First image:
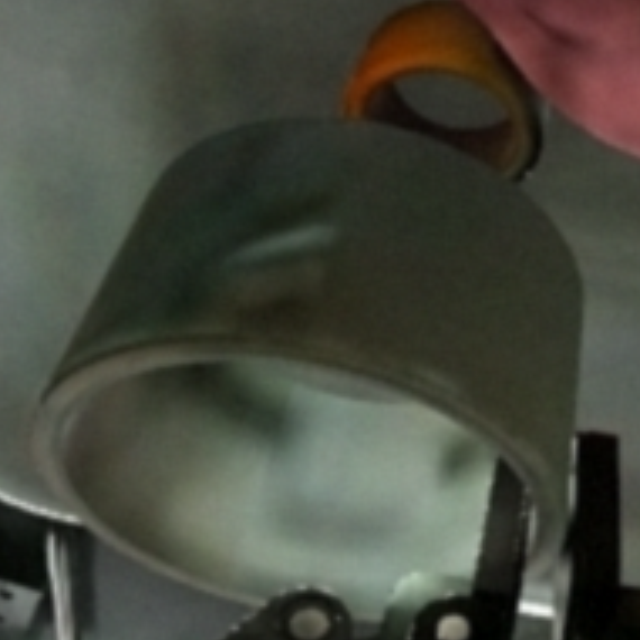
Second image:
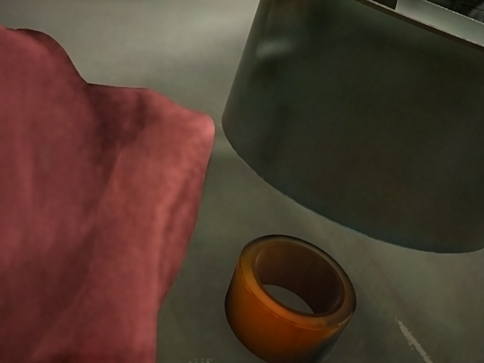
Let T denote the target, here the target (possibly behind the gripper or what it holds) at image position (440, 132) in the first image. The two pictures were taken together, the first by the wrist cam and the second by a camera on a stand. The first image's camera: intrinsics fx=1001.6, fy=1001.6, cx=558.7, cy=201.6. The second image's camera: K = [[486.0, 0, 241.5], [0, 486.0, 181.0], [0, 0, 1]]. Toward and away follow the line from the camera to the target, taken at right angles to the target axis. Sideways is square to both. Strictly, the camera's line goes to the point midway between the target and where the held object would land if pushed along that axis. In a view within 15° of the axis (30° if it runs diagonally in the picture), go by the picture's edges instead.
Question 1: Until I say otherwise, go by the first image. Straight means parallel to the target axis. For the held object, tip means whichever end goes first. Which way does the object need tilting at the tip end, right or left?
Right
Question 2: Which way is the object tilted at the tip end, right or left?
Left
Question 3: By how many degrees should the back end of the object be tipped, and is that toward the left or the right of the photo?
3°, toward the left.
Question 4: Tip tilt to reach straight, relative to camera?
4° away from the camera.
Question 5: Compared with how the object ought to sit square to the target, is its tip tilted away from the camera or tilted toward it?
Toward it
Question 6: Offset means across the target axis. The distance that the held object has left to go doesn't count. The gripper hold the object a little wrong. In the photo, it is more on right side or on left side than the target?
Left side
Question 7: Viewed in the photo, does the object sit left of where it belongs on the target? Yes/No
Yes
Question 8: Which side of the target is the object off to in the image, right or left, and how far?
Left, 4.4 mm
